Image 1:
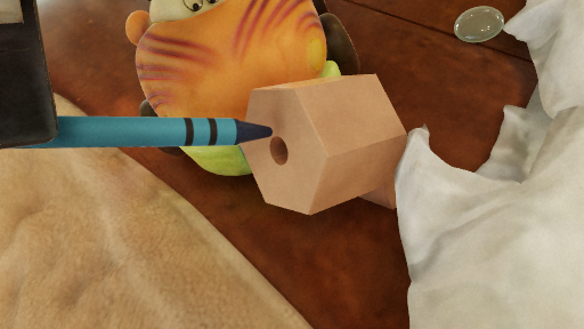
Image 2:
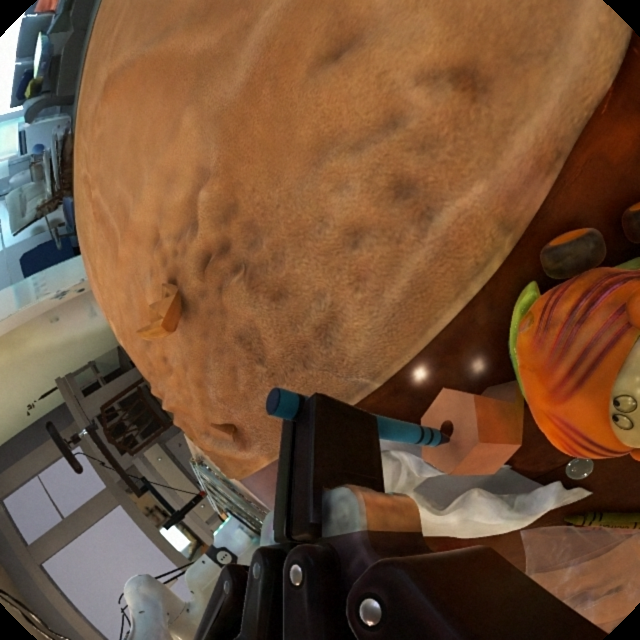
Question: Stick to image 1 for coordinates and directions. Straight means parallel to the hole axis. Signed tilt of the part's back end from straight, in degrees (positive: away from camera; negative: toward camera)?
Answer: +9°
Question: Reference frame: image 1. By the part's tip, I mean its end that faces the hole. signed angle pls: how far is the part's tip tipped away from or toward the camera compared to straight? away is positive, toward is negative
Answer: -9°
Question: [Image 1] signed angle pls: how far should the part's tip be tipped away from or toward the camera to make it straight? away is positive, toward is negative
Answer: +9°
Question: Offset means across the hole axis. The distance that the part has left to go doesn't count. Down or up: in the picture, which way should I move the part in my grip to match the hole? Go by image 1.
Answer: down
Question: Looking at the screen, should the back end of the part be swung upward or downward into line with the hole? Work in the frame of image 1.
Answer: downward
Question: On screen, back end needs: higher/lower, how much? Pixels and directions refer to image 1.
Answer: Lower, 12°
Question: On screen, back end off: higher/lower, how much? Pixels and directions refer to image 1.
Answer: Higher, 12°
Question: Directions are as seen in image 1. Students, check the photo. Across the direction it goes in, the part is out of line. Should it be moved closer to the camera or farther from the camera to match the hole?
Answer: Farther
